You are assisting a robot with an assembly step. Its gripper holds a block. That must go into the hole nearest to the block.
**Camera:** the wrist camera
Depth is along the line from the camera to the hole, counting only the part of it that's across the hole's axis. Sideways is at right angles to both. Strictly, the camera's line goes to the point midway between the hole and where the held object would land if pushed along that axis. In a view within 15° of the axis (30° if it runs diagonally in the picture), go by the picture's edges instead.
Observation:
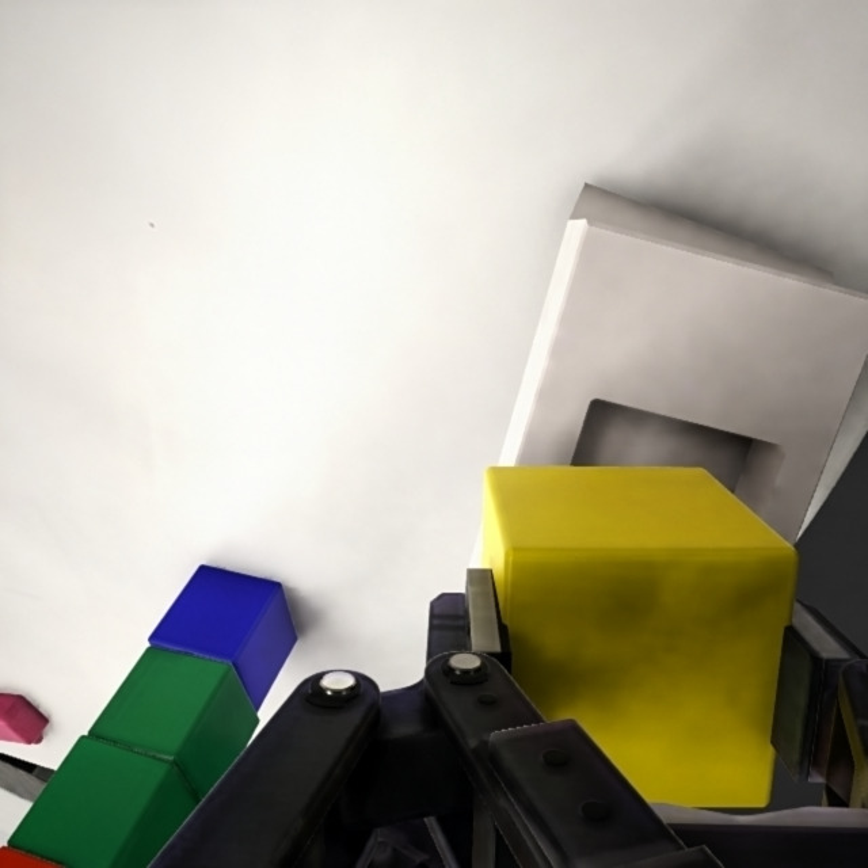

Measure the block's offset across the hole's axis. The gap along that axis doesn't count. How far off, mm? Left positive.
20.4 mm
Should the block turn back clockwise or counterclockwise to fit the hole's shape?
clockwise
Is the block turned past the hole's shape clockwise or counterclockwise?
counterclockwise
